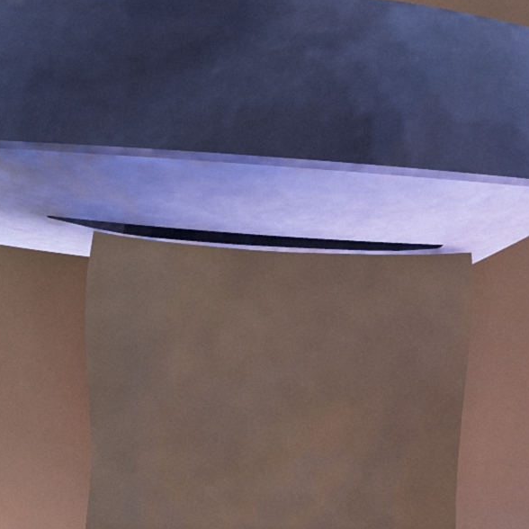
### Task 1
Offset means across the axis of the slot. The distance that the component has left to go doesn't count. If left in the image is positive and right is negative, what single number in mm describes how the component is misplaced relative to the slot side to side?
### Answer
-6.5 mm

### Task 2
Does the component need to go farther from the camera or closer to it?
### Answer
Closer to the camera, by 0.9 mm.

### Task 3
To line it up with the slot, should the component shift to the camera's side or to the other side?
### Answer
the camera's side

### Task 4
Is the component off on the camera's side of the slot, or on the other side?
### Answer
the other side
